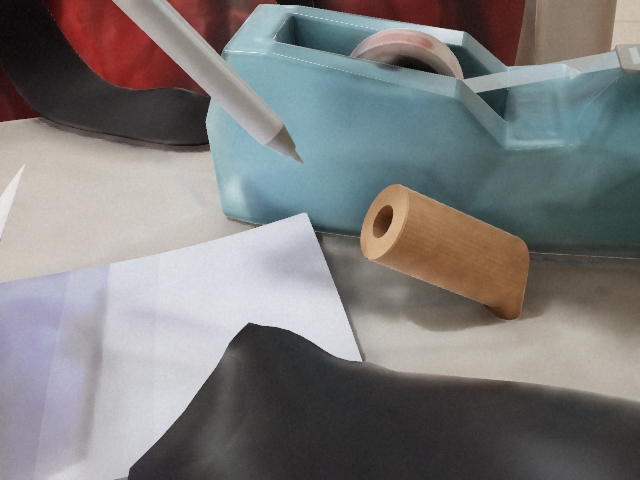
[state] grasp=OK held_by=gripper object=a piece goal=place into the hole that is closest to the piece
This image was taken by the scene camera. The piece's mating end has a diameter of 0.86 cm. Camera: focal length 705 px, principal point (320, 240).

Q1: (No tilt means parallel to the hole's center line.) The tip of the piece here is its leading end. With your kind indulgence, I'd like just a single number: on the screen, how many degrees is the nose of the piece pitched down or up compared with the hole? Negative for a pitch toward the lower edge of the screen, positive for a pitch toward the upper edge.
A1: -21°
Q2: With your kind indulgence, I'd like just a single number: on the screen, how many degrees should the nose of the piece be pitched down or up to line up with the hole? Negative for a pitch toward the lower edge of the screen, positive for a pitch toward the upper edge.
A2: +21°
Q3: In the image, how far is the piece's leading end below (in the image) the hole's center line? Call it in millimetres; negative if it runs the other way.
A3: -6
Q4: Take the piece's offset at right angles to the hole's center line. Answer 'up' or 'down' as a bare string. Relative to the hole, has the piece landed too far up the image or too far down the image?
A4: up
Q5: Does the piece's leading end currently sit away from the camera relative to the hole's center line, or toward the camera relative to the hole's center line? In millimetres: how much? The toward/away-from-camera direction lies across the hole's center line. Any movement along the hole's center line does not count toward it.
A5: Toward, 5 mm
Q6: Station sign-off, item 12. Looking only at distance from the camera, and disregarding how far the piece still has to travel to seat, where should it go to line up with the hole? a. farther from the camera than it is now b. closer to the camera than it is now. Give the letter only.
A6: a
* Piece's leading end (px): (302, 163)
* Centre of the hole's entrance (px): (382, 221)
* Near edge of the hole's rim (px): (390, 225)
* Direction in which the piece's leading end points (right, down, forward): [0.68, 0.64, 0.36]
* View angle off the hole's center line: 62°
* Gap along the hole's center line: 31 mm
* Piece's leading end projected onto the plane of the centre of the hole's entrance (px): (399, 205)
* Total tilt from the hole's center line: 21°
